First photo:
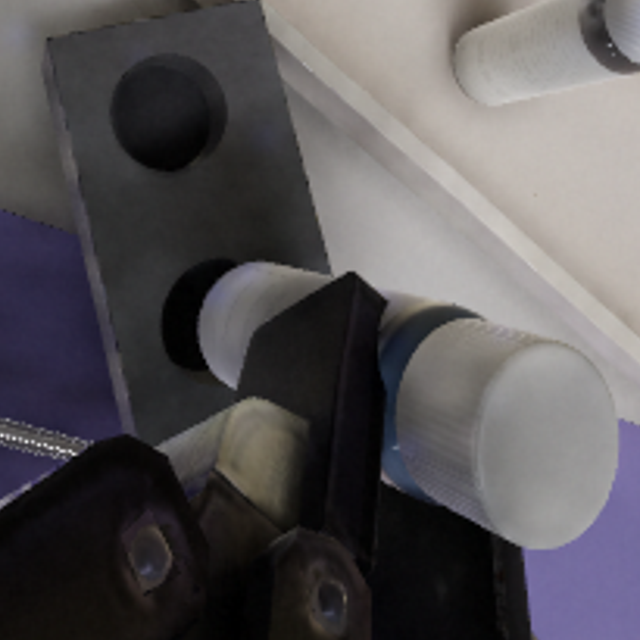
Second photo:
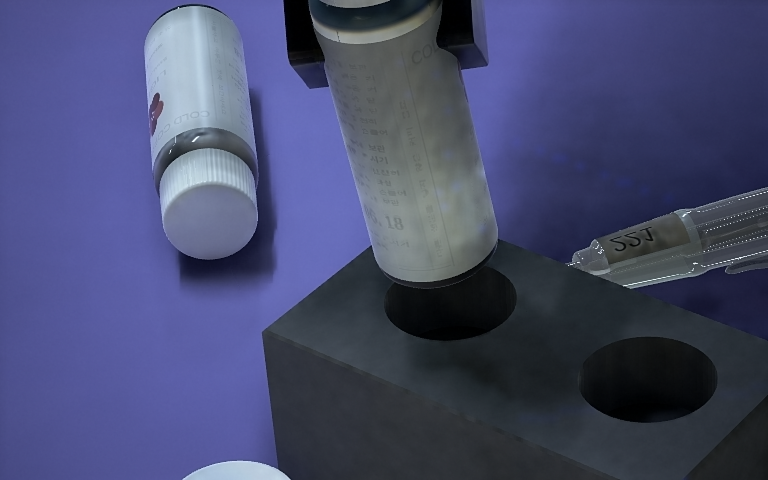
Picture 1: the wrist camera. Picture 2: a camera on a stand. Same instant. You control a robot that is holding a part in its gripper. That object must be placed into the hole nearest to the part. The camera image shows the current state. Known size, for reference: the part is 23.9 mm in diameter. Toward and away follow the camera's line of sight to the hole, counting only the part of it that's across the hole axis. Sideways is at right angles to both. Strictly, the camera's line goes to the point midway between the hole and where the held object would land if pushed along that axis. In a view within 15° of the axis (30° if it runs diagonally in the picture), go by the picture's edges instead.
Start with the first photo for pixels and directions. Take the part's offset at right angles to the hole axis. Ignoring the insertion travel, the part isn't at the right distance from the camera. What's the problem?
It's too far from the camera.
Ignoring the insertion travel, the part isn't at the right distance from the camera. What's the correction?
Bring it closer to the camera.
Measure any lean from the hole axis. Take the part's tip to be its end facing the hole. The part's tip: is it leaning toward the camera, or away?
toward
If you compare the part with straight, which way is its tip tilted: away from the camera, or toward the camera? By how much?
Toward the camera, 8.0 degrees
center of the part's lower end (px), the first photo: (251, 322)
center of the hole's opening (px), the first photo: (221, 320)
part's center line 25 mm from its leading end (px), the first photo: (312, 347)
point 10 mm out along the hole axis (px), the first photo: (233, 327)
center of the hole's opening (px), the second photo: (450, 300)
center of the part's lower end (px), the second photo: (438, 252)
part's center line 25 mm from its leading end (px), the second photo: (412, 148)
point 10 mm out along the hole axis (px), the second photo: (447, 258)
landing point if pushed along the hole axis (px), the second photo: (443, 308)
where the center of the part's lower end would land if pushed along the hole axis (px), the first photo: (233, 314)
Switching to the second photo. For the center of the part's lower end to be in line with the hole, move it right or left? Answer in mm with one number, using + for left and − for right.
-1.5
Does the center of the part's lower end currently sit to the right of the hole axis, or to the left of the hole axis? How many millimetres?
1.5 mm left
